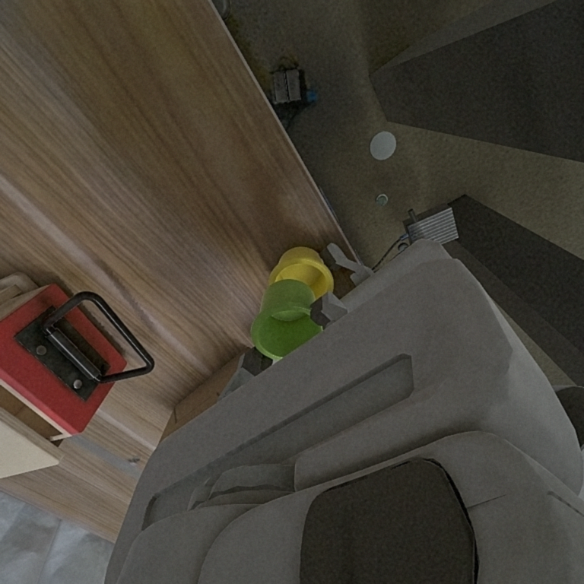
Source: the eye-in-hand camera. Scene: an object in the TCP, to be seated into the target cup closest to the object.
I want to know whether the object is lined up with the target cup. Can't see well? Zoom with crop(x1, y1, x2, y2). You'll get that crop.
crop(210, 210, 360, 360)
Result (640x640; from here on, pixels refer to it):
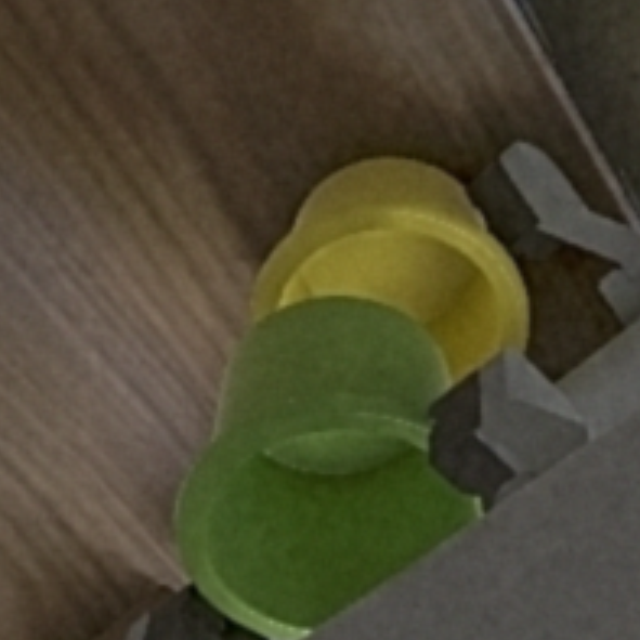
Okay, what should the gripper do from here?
Tilt the object's tail end 3 degrees left and 3 degrees to the near side, pivoting on its leading end. Move the object 9.4 mm right and 5.5 mm to the far side. Then slide it straight in.
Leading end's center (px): [336, 388]
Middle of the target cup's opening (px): [389, 331]
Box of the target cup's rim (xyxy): [276, 230, 502, 423]
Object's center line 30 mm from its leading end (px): [340, 505]
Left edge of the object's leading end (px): [222, 389]
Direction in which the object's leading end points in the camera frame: [-0.03, -0.58, 0.81]
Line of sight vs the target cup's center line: 31 degrees
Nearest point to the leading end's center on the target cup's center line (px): [388, 416]
